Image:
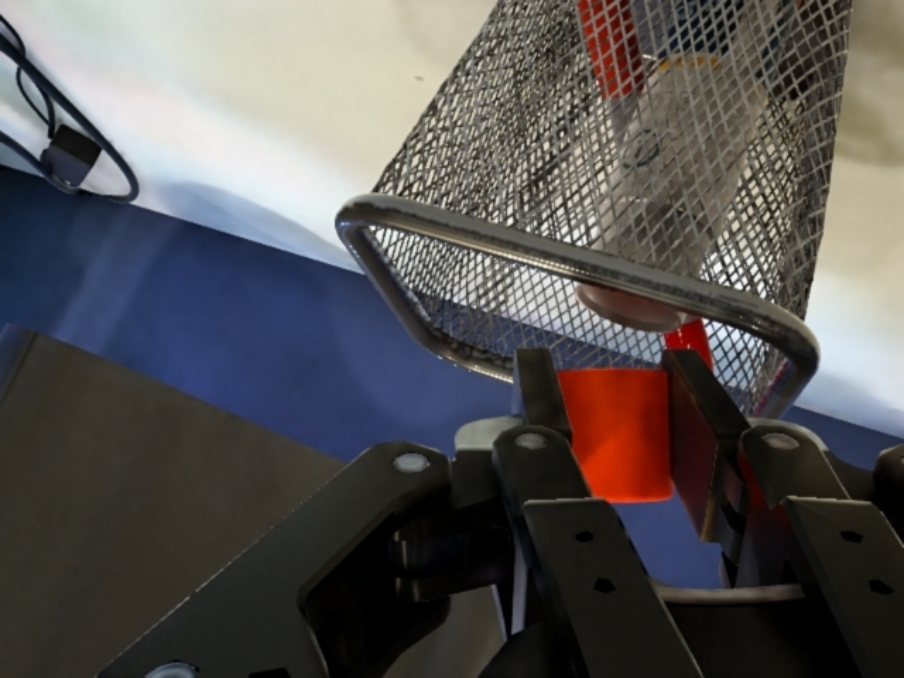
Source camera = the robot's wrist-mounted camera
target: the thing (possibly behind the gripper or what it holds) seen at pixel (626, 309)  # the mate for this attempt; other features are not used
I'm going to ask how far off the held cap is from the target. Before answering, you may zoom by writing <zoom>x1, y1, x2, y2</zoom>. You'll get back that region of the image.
<zoom>450, 260, 780, 590</zoom>
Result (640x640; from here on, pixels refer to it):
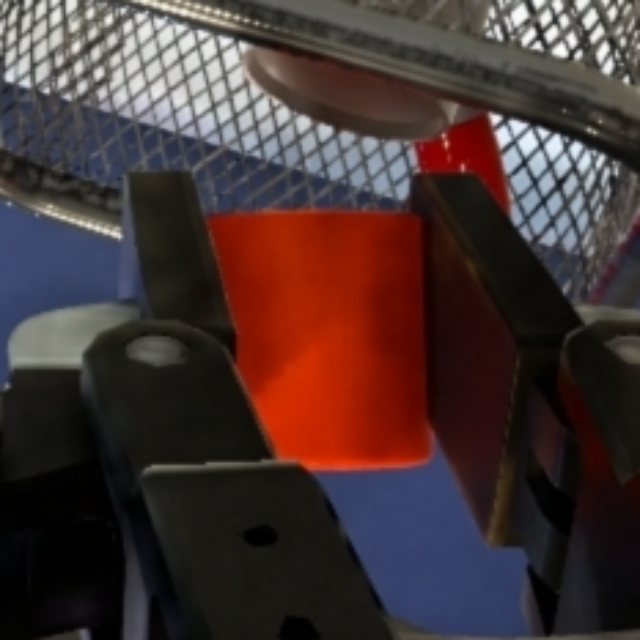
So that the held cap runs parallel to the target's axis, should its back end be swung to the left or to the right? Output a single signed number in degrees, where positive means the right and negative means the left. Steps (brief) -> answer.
Leading end at (295, 221)
20 mm back along its center line: (300, 410)
If it were straight, that would be at (232, 396)
The difference has a component of 69.7 px to the right
At about 9.8 px/mm, that's 69.7 / 9.8 = 7.1 mm
Its back end leans asin(7.1 / 20) = 21° that way, so its leading end points to the left
So: -21
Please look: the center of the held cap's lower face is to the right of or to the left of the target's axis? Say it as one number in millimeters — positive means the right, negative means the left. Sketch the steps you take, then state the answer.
Leading end at (295, 221), target at (342, 96)
Gap along the axis ≈ 15.2 mm
Pushed straight on, it lands at (340, 94)
Its miss has a component of 2.4 px to the left
Scale that way ≈ 9.36 px/mm
Offset = 2.4 / 9.36 = 0.3 mm
So: -0.3
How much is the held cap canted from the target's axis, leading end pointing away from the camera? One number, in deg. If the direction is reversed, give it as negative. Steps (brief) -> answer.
If it were straight, the held cap would be seen about 75° from end-on
It's seen about 85° from end-on
Its back end leans 85 - 75 = 10° further from the camera, so its leading end points nearer to the camera
So: -10
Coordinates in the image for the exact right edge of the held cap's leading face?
(426, 219)
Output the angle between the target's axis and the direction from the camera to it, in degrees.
70°
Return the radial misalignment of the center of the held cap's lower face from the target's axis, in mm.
0.4 mm
